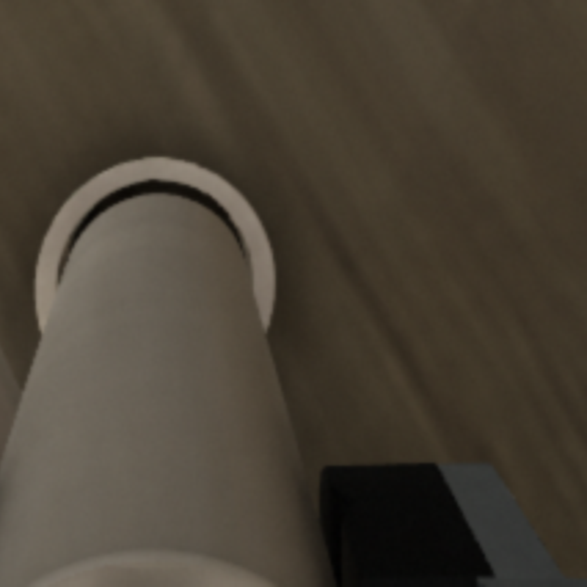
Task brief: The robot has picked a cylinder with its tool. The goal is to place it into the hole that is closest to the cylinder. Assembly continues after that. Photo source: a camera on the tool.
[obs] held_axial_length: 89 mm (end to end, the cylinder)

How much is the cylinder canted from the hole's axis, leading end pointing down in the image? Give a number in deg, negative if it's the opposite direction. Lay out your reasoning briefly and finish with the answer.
Leading end at (155, 285)
50 mm back along its center line: (149, 461)
If it were straight, that would be at (154, 349)
The difference has a component of 114.7 px down in the image
At about 10.58 px/mm, that's 114.7 / 10.58 = 10.8 mm
Its tail end leans asin(10.8 / 50) = 12° that way, so its leading end points up in the image
So: -12

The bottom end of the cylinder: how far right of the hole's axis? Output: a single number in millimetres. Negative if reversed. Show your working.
Leading end at (155, 285), hole at (155, 282)
Gap along the axis ≈ 7.2 mm
Pushed straight in, it lands at (155, 280)
Its miss has a component of 0.1 px right
Scale that way ≈ 6.0 px/mm
Offset = 0.1 / 6.0 = 0.0 mm
So: 0.0

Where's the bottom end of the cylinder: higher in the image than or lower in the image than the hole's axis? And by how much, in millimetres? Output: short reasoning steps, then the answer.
Leading end at (155, 285), hole at (155, 282)
Gap along the axis ≈ 7.2 mm
Pushed straight in, it lands at (155, 280)
Its miss has a component of 2.8 px up in the image
Scale that way ≈ 6.4 px/mm
Offset = 2.8 / 6.4 = 0.4 mm
So: 0.4 mm higher

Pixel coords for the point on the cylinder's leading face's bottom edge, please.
(154, 381)

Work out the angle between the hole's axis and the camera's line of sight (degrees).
7
